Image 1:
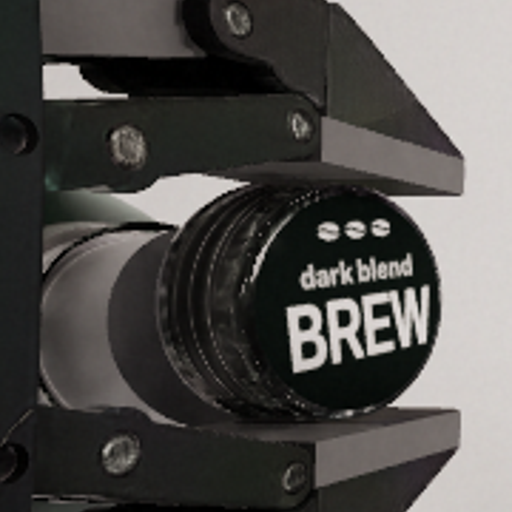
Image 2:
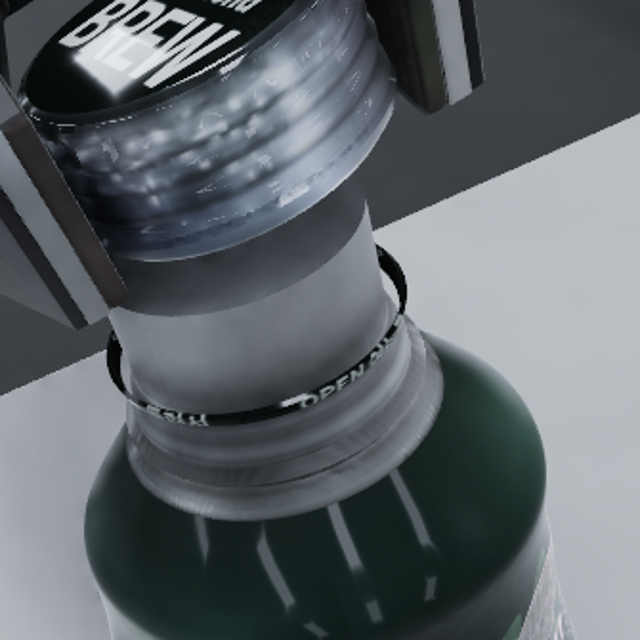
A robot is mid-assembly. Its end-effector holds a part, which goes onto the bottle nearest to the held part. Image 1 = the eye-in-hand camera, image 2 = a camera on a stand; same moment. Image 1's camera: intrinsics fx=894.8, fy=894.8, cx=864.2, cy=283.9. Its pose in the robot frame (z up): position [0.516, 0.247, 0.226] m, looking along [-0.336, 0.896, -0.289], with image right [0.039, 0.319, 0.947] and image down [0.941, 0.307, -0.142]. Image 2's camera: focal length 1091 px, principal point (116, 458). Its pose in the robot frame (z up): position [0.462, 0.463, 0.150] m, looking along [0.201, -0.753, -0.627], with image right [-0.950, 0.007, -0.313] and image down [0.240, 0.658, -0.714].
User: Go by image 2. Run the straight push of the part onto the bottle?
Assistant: No. Swing the part's back end 8 degrees right, pivoting on its leading end. Move the part 0.0033 m left and 0.0013 m away from the camera. Then push it straight on.
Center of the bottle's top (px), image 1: (220, 326)
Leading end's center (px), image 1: (273, 301)
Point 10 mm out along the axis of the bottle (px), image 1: (266, 318)
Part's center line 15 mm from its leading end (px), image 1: (344, 301)
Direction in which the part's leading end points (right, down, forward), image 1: [-0.95, 0.01, 0.31]
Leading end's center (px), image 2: (233, 157)
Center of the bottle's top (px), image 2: (224, 229)
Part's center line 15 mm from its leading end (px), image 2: (179, 39)
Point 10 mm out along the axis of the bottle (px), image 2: (202, 155)
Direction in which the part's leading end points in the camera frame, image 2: [0.44, 0.66, 0.61]
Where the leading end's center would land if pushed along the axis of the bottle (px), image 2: (252, 226)
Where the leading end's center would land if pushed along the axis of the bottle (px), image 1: (231, 308)
